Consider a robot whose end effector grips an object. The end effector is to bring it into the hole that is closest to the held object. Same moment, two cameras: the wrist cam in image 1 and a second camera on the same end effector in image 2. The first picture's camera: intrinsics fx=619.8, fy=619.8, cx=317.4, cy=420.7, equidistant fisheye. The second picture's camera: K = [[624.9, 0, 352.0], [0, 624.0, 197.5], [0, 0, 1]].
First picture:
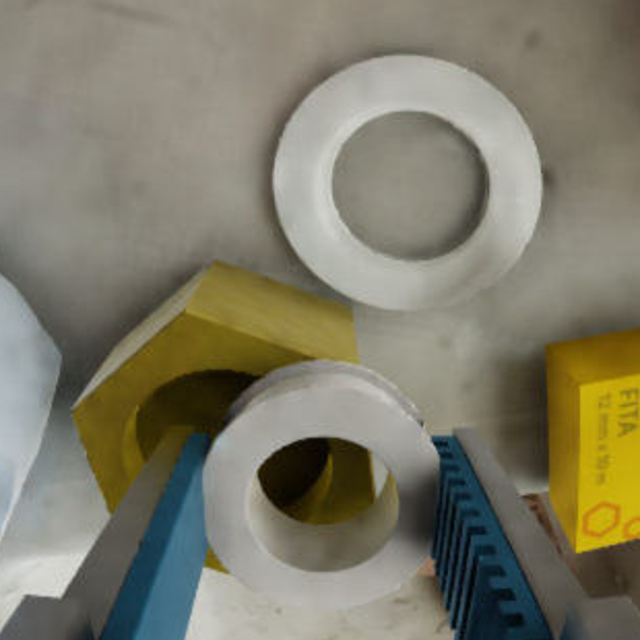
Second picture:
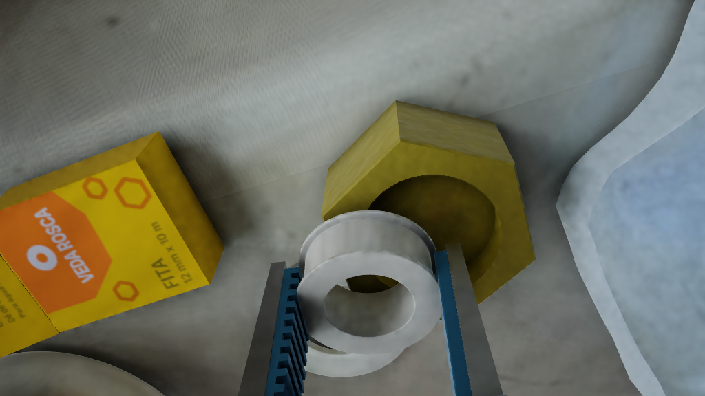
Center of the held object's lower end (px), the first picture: (322, 466)
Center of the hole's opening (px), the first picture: (225, 466)
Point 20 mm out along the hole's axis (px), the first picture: (209, 540)
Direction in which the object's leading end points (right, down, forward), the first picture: [0.00, -0.33, 0.95]
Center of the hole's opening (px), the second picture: (430, 238)
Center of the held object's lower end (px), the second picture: (368, 263)
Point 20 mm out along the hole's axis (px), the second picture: (437, 282)
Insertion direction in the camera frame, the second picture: [0.03, -0.45, 0.89]
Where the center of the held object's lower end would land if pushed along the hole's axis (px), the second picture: (368, 255)
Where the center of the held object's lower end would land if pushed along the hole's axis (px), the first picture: (322, 453)
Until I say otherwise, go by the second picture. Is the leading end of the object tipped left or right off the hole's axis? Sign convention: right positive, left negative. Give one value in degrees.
-1
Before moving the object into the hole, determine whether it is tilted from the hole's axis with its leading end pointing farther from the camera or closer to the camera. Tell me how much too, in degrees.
Closer, 11°
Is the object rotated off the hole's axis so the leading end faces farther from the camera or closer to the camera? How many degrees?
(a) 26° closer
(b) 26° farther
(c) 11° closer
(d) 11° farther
c
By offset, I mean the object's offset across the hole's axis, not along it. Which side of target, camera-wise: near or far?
Far.
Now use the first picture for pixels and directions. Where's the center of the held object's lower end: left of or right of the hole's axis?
Right
